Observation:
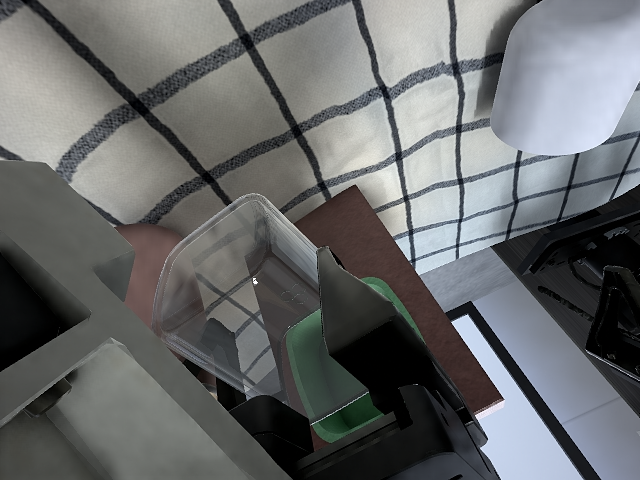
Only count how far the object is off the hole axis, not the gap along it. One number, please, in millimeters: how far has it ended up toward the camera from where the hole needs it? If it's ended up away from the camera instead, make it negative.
-9 mm

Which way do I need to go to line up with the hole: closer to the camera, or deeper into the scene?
Closer to the camera.

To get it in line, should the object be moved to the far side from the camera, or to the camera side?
To the camera side, 9 mm.

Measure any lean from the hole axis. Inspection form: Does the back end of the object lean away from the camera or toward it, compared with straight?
The back end leans 13° away from the camera.

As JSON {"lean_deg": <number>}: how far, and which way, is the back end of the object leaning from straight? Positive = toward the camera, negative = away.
{"lean_deg": -13}

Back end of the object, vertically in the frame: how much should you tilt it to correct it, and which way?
8°, down

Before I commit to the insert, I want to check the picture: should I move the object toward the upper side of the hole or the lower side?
Move it toward the upper side in the picture.

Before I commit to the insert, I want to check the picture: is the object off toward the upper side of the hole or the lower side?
It's off toward the lower side in the picture.
